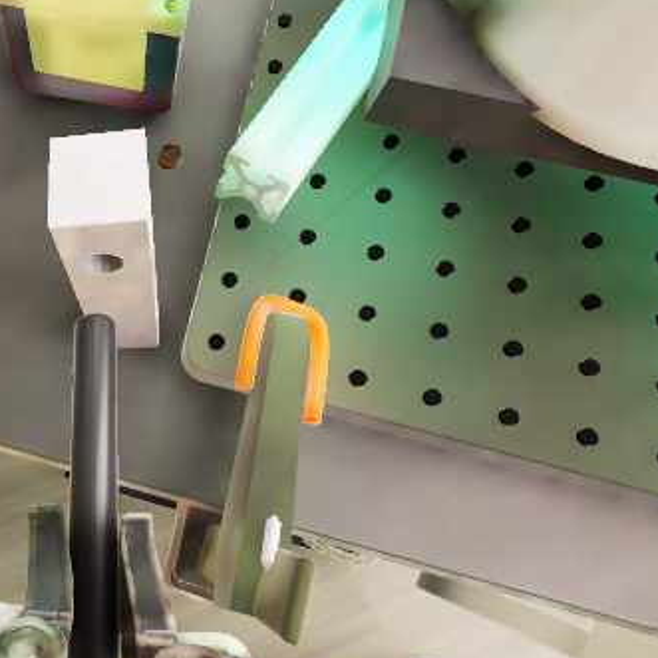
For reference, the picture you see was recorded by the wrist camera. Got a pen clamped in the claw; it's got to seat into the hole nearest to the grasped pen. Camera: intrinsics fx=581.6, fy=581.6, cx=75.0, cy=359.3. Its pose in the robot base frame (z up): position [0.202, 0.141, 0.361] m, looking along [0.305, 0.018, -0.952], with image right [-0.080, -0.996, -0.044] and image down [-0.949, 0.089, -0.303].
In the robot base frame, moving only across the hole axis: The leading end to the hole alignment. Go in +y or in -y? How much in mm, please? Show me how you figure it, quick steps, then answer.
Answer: Move right ≈ 1.9 mm, along [-0.08, -1.00, 0.00]
Move away from the camera ≈ -2.5 mm, along [0.00, 0.00, -1.00]
y: 1.9 × -1.0 + -2.5 × 0.0 = -1.9 mm
Final answer: -y, 1.9 mm

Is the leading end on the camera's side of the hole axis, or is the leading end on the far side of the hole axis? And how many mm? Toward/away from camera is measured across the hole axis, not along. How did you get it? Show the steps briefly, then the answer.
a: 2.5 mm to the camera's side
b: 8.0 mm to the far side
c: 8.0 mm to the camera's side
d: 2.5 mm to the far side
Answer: Leading end at (95, 321), hole at (102, 263)
Gap along the axis ≈ 15.7 mm
Pushed straight in, it lands at (95, 268)
Its miss has a component of 4.1 px away from the camera
Scale that way ≈ 1.66 px/mm
Offset = 4.1 / 1.66 = 2.5 mm
Final answer: d

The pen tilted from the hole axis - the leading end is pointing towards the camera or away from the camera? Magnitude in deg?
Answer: Away, 12 deg

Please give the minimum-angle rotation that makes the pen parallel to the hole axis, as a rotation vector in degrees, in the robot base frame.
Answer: [-1, -12, 1]

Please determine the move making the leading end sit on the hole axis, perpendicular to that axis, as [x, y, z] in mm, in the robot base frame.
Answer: [-0.2, -1.9, 2.5]

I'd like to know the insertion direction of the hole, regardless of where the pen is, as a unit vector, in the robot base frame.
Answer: [1.00, -0.08, 0.00]

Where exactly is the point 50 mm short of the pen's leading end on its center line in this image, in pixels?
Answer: (93, 506)

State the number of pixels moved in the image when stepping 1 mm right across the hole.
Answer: 3.7

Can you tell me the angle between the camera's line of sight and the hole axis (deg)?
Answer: 63 deg

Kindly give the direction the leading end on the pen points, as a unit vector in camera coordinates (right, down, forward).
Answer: [0.02, -0.87, 0.49]

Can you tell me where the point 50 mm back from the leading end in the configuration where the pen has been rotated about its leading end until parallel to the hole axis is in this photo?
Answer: (97, 513)

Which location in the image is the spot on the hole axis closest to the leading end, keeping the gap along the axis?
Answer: (102, 317)
